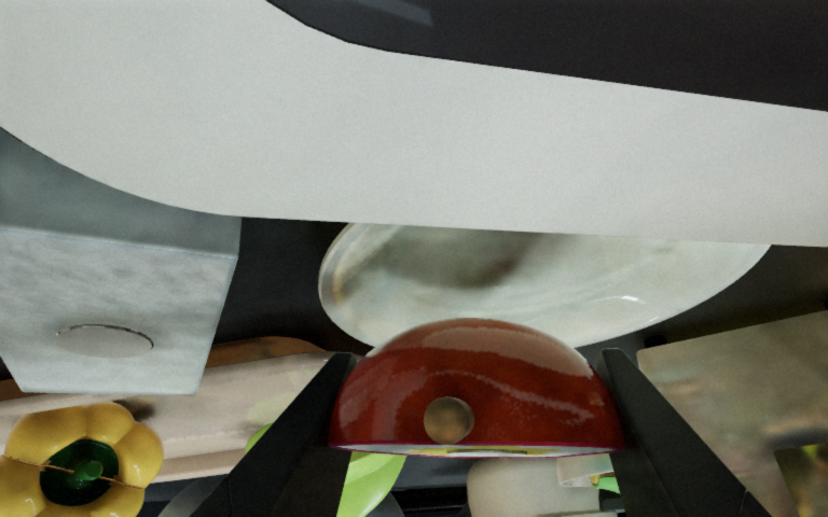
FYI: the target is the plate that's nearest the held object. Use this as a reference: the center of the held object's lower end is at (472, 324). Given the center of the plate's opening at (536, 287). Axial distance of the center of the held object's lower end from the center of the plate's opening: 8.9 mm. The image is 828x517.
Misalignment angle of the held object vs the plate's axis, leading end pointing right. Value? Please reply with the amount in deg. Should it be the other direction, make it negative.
+8
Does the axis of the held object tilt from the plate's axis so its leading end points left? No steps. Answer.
No
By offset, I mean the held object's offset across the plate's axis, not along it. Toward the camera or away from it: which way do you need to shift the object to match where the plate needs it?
Away
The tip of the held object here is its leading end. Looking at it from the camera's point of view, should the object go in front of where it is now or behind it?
behind
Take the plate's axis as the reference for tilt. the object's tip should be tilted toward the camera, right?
no
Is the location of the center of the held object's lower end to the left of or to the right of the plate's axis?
Left
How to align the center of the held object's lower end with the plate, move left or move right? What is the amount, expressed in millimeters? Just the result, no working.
15.6 mm right
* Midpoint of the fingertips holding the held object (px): (482, 357)
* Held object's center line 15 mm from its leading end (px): (474, 395)
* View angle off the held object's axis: 74°
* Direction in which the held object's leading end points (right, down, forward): [0.02, -0.92, 0.40]
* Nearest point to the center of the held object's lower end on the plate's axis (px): (545, 323)
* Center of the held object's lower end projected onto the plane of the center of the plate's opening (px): (466, 288)
